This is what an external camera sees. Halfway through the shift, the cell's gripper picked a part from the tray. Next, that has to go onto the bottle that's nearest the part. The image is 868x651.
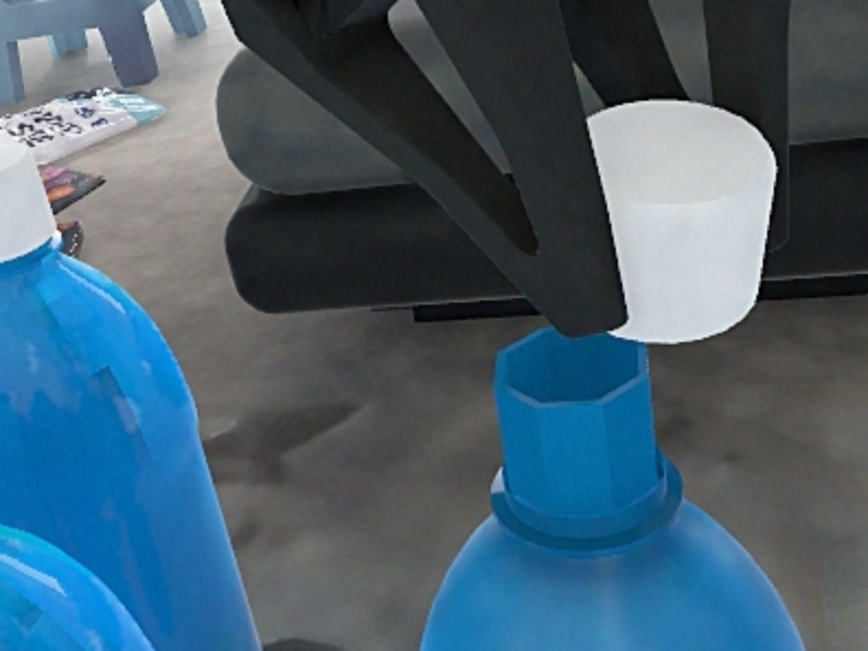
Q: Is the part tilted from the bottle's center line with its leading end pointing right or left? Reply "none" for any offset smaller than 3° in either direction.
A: Left
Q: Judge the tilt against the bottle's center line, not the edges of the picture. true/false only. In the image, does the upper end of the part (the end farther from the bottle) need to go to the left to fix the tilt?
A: true
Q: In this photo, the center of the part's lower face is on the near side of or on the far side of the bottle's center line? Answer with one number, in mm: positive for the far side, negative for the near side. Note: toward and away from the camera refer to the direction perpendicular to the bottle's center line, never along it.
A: 8
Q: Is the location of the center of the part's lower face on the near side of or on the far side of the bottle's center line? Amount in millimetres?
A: Far side, 8 mm
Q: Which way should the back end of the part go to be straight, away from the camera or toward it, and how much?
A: Away from the camera, 10 degrees.
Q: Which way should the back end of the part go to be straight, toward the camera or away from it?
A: Away from the camera, by 10°.
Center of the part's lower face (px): (654,279)
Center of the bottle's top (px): (570,364)
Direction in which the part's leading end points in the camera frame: [0.11, 0.77, 0.62]
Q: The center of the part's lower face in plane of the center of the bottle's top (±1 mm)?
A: No
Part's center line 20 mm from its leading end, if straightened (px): (645,162)
